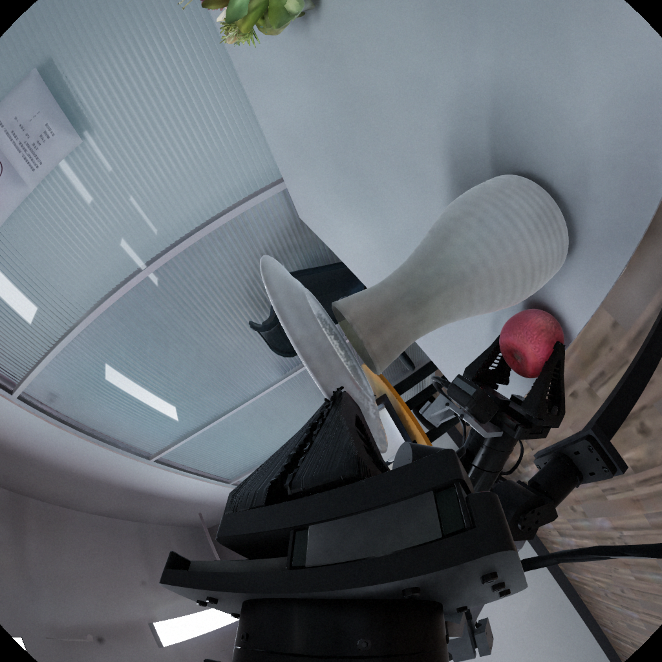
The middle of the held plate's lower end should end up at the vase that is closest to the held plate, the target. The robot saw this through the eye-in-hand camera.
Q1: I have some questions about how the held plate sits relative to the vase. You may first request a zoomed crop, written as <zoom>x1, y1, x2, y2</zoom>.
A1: <zoom>220, 260, 410, 450</zoom>
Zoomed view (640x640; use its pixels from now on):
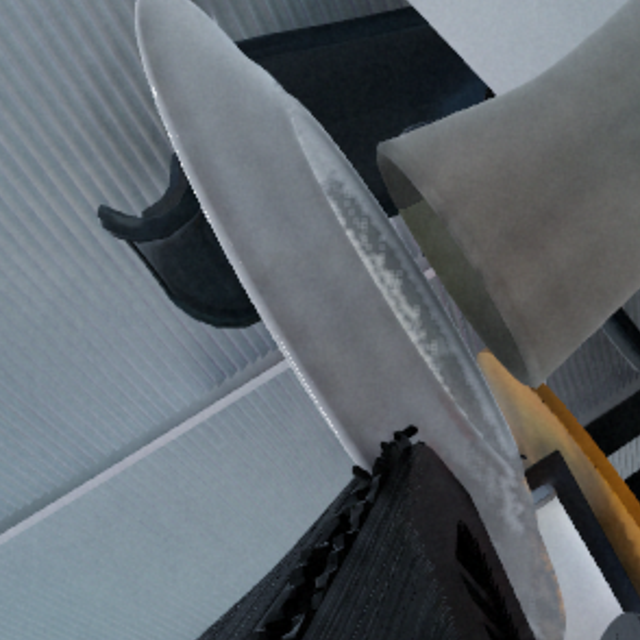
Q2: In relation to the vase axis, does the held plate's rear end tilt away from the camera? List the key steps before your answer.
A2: If it were straight, the held plate would be seen about 85° from end-on
It's seen about 96° from end-on
Its rear end leans 96 - 85 = 11° away from the camera, so its leading end points towards the camera
Final answer: yes
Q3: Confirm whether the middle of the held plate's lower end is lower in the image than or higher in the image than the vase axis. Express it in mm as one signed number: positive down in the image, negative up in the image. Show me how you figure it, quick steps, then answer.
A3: Leading end at (408, 283), vase at (452, 269)
Gap along the axis ≈ 9.1 mm
Pushed straight on, it lands at (445, 258)
Its miss has a component of 12.7 px up in the image
Scale that way ≈ 4.9 px/mm
Offset = 12.7 / 4.9 = 2.6 mm
Final answer: -2.6
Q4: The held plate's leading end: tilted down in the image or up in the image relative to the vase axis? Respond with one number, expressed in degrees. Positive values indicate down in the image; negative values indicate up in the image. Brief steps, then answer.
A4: Leading end at (408, 283)
10 mm back along its center line: (366, 308)
If it were straight, that would be at (366, 309)
The difference has a component of 0.9 px up in the image
At about 4.9 px/mm, that's 0.9 / 4.9 = 0.2 mm
Its rear end leans asin(0.2 / 10) = 1° that way, so its leading end points down in the image
Final answer: +1
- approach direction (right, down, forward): [0.84, -0.54, 0.08]
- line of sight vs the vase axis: 83 degrees
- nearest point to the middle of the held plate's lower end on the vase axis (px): (415, 293)
